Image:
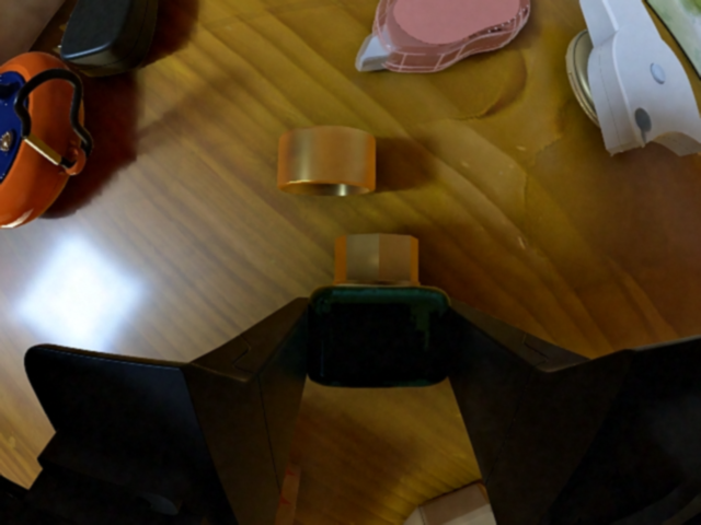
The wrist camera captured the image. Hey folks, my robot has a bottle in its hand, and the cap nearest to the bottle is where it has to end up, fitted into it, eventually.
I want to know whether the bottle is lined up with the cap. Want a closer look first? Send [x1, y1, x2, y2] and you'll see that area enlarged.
[230, 90, 590, 450]
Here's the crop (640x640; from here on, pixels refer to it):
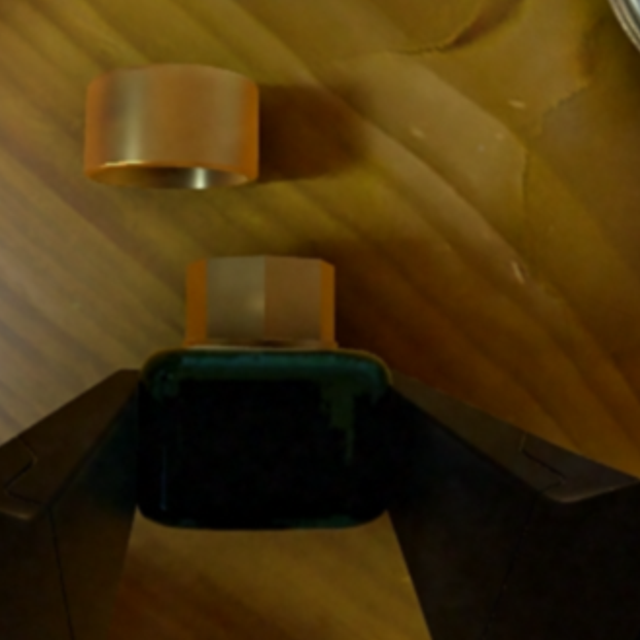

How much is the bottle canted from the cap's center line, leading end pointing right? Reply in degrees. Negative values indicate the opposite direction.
0.3

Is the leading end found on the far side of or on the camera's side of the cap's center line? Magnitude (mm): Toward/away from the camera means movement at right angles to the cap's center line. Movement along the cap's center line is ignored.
Camera's side, 1 mm

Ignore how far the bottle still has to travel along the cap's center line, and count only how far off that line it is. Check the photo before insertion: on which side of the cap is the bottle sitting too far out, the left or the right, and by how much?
The right, 16 mm

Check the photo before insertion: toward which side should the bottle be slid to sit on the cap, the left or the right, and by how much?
The left, 16 mm

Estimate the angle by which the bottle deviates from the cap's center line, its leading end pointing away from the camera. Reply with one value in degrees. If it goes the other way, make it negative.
8.2

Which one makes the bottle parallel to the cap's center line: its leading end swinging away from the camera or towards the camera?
Towards

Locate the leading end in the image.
(260, 263)

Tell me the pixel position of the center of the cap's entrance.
(170, 178)

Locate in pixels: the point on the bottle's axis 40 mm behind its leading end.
(256, 494)

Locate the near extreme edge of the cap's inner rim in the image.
(164, 166)

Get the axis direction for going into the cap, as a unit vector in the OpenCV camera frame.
[0.01, -1.00, -0.06]

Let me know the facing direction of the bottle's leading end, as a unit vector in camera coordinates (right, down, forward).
[0.02, -1.00, 0.08]

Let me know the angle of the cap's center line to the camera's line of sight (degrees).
82.0°

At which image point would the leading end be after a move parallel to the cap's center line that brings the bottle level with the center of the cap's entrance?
(261, 179)

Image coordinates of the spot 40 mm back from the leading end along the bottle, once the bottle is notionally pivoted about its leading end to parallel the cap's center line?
(255, 485)

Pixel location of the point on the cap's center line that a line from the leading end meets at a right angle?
(169, 262)
